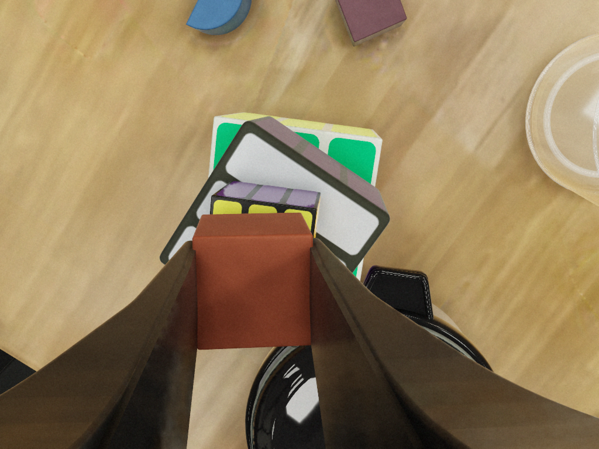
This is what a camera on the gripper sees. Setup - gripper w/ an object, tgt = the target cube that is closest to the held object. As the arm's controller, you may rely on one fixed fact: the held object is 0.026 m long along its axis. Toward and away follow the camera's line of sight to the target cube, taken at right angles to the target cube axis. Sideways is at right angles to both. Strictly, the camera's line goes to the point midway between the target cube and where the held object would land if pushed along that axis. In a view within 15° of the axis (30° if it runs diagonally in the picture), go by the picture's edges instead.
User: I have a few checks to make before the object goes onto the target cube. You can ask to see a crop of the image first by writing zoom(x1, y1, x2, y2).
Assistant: zoom(160, 150, 370, 360)
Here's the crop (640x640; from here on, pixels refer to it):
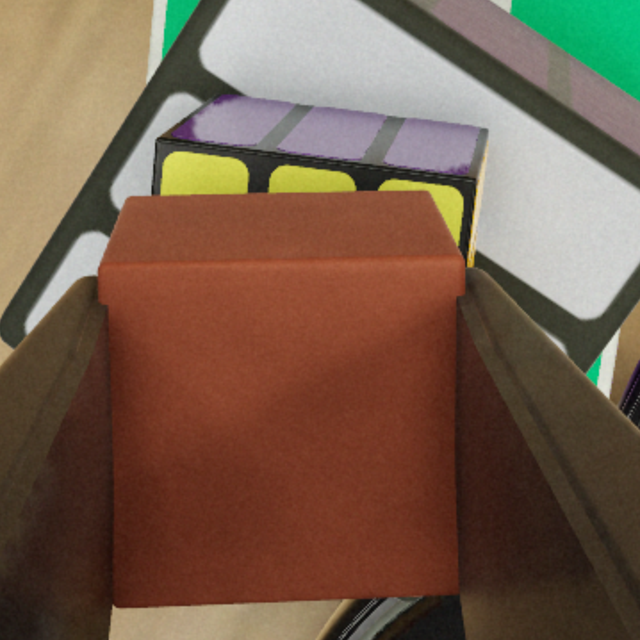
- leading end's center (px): [282, 339]
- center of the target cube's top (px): [299, 314]
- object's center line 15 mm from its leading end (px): [284, 391]
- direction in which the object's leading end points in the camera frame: [-0.09, -0.21, 0.97]
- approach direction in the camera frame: [0.07, -0.21, 0.97]
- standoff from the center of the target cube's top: 7.0 mm
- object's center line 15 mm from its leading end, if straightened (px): [252, 393]
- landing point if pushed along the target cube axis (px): [294, 317]
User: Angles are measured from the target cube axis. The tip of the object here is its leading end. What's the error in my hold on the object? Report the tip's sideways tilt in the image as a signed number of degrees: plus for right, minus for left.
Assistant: -8°
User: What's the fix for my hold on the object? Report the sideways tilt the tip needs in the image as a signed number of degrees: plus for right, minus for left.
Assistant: 8°
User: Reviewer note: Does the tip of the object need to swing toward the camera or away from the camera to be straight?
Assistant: The tip needs to swing 5° toward the camera.
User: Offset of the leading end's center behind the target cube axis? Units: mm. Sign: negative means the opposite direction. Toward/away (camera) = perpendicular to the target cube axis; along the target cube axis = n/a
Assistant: 0.4
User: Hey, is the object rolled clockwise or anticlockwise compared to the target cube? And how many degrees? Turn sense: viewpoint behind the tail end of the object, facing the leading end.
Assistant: anticlockwise, 7 deg
